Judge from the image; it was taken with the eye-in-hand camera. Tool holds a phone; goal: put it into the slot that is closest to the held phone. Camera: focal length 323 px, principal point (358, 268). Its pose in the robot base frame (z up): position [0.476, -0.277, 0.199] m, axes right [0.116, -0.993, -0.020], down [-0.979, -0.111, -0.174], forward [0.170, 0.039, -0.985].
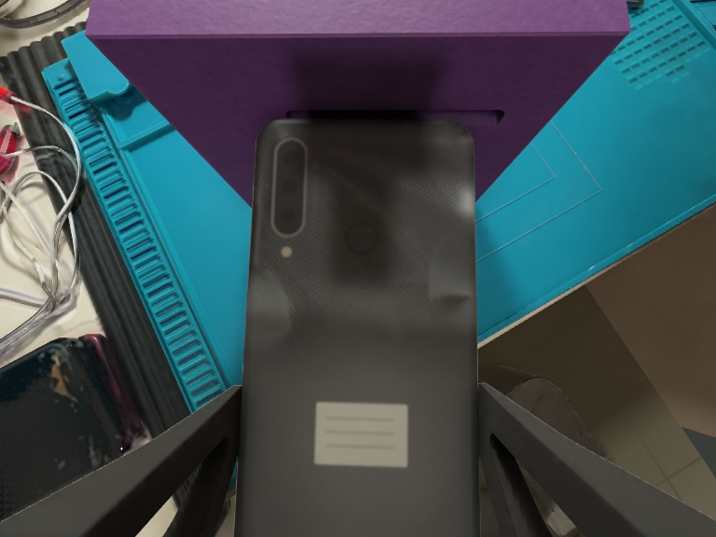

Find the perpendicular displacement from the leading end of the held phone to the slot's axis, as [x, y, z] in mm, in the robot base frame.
[1.1, -10.3, 0.0]
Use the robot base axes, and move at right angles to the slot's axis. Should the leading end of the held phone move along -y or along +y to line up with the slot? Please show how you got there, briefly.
Move right ≈ 10.4 mm, along [0.10, -0.99, 0.04]
Move farther from the camera ≈ 0.4 mm, along [0.00, -0.04, -1.00]
y: 10.4 × -0.99 + 0.4 × -0.04 = -10.3 mm
Final answer: -y
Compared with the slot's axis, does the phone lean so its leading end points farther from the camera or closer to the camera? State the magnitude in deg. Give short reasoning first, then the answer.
If it were straight, the phone would be seen about 56° from end-on
It's seen about 60° from end-on
Its back end leans 60 - 56 = 4° farther from the camera, so its leading end points closer to the camera
Final answer: closer, 4°
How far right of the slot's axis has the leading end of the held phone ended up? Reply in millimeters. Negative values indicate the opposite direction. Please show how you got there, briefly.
Leading end at (364, 122), slot at (393, 118)
Gap along the axis ≈ 1.6 mm
Pushed straight in, it lands at (364, 118)
Its miss has a component of 29.3 px left
Scale that way ≈ 2.83 px/mm
Offset = 29.3 / 2.83 = 10.4 mm
Final answer: -10.4
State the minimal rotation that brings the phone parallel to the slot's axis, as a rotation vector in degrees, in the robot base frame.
[0, 4, 1]
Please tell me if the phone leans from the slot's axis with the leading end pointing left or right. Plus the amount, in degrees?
right, 1°
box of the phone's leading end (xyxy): [271, 115, 460, 128]
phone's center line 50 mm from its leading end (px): (361, 262)
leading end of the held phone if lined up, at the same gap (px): (393, 122)
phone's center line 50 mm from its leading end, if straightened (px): (363, 260)
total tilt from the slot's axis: 4°
